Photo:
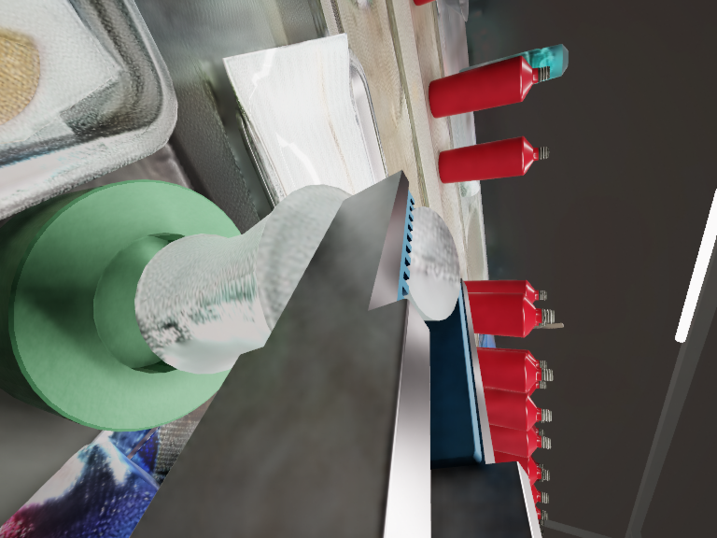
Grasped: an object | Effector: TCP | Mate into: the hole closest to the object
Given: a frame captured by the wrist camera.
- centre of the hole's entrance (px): (172, 301)
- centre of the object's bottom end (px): (214, 301)
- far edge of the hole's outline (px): (227, 304)
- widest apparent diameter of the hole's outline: 144 px
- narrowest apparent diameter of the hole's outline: 130 px
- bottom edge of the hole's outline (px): (164, 372)
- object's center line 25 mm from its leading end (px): (244, 296)
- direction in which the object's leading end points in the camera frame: [-0.74, 0.15, 0.65]
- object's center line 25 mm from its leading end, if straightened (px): (257, 303)
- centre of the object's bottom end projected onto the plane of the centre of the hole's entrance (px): (175, 300)

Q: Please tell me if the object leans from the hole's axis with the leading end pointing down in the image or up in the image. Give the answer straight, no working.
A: down

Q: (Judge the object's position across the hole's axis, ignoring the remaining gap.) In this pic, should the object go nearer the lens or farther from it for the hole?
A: Nearer

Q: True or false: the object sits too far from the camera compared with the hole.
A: True

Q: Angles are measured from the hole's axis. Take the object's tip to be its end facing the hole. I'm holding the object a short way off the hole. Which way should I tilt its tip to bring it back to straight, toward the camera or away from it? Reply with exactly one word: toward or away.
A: toward

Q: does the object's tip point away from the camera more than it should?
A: yes

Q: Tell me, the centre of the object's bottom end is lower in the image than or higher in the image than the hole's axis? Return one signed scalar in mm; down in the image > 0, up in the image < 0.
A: -1.0

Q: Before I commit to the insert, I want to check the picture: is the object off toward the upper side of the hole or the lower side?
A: It's off toward the upper side in the picture.
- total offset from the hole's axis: 1.6 mm
